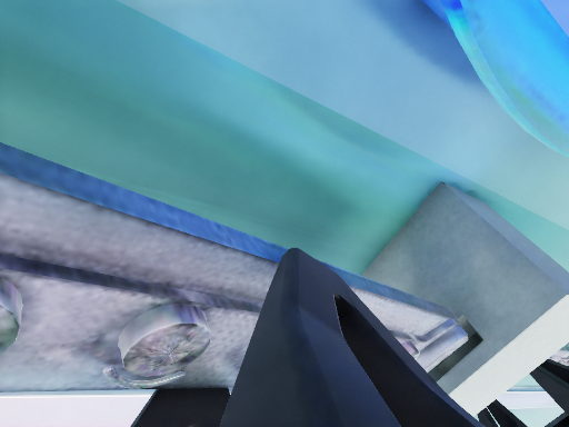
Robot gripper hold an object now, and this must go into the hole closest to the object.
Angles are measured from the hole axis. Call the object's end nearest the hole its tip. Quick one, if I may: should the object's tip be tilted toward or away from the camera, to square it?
Toward
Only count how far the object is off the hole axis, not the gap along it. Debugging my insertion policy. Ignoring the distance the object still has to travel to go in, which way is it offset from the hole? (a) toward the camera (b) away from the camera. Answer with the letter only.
a
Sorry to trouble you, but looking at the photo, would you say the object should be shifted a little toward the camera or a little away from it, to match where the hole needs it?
away
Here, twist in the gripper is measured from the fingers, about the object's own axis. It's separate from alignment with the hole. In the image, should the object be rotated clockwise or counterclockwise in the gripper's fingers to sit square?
clockwise
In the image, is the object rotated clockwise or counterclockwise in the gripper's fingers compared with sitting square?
counterclockwise
